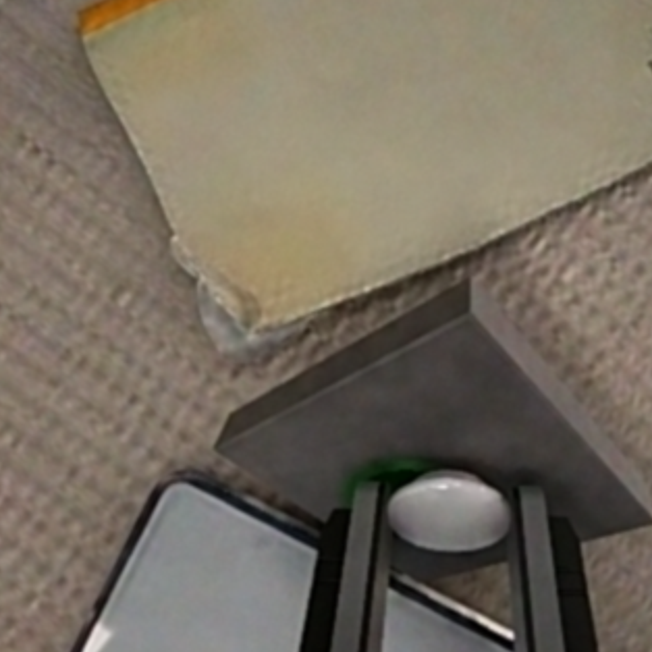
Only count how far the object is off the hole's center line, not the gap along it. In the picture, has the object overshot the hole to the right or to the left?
It has overshot to the right.
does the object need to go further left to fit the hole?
yes
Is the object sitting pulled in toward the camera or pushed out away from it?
Pulled in toward the camera, 11.5 mm.
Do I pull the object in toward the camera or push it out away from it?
Push it out away from the camera, 11.5 mm.
